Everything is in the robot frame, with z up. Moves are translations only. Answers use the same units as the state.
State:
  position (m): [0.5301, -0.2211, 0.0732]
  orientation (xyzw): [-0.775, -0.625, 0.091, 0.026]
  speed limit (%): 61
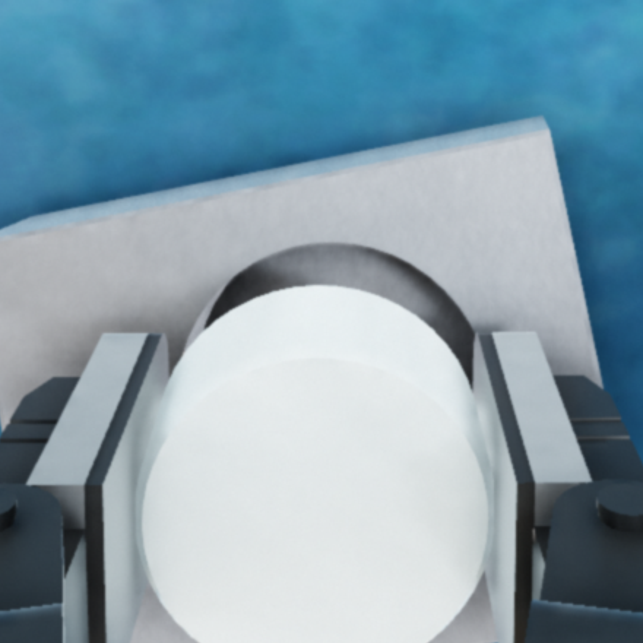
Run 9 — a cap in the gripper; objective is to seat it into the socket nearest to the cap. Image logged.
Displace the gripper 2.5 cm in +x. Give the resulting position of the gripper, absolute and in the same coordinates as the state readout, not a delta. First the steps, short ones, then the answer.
Now at [0.5301, -0.2211, 0.0732]
Move by [0.0250, 0.0000, 0.0000]
x: 0.5301 + 0.0250 = 0.5551
y: -0.2211 + 0.0000 = -0.2211
z: 0.0732 + 0.0000 = 0.0732
Answer: [0.5551, -0.2211, 0.0732]
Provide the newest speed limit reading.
61%
